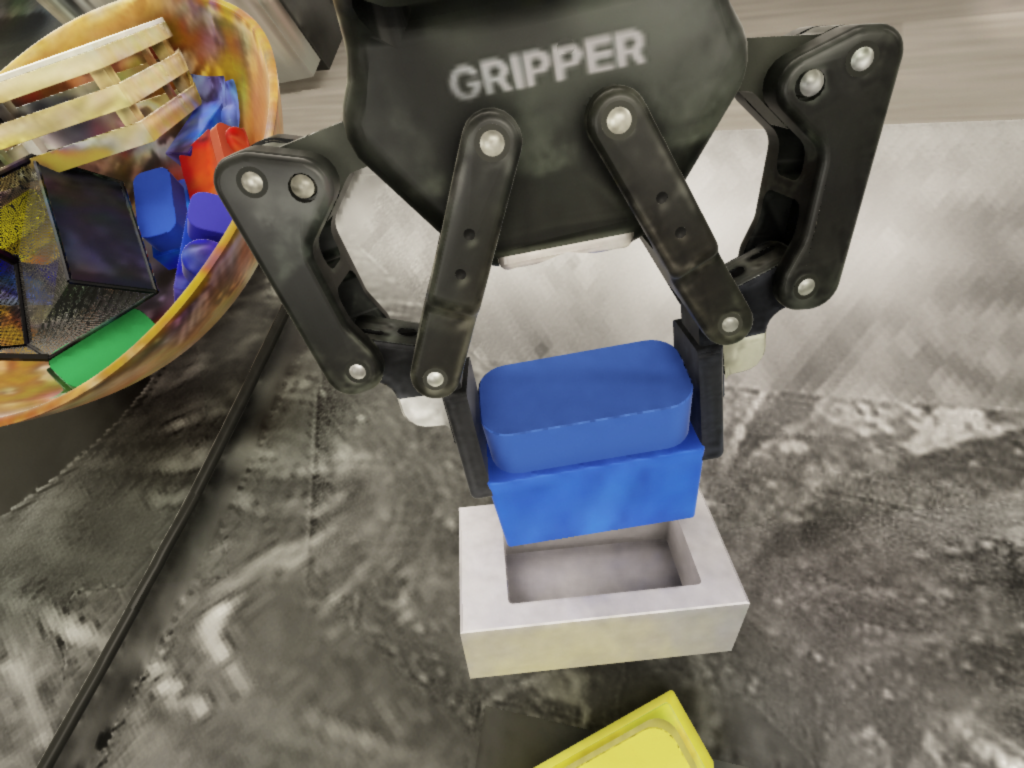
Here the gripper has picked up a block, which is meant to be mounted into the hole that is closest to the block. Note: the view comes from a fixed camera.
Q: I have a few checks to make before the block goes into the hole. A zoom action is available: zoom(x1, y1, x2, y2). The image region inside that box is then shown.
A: zoom(340, 320, 750, 730)
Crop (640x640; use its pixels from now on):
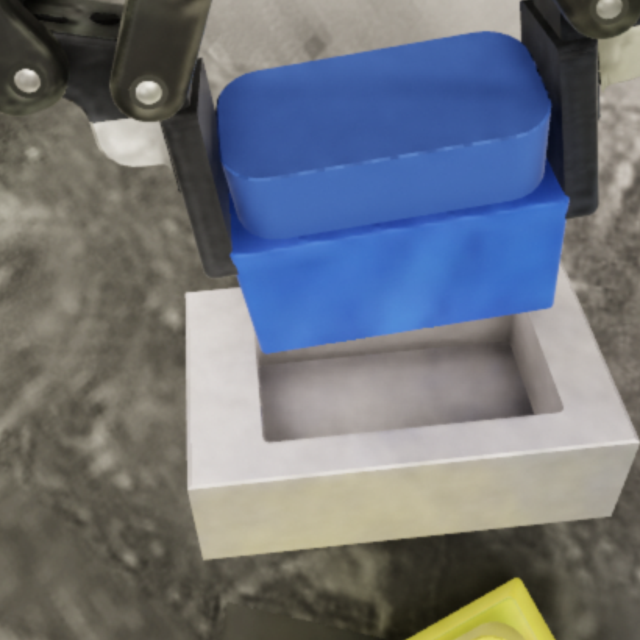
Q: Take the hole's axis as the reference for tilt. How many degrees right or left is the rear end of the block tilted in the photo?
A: 5° left.
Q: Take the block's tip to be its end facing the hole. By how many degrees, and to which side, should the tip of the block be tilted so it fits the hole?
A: 5° to the left
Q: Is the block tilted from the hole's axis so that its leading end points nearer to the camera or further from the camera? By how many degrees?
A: 8° further
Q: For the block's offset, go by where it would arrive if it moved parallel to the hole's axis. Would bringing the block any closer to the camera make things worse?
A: No
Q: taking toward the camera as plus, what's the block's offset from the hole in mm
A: -10.7 mm
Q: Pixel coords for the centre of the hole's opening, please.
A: (399, 360)
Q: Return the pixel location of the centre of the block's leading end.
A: (393, 269)
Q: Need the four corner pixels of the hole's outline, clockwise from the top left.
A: (252, 314), (519, 288), (565, 412), (262, 443)
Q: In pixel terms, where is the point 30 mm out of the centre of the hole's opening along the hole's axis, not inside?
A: (405, 275)
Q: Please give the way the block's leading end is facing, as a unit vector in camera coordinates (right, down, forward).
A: [0.15, 0.68, 0.72]
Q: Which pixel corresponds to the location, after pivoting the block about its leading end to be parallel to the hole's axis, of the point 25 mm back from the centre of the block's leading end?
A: (397, 190)
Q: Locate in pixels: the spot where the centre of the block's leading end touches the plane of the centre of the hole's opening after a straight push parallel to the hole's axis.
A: (390, 320)
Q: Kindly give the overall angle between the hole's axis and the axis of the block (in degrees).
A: 9
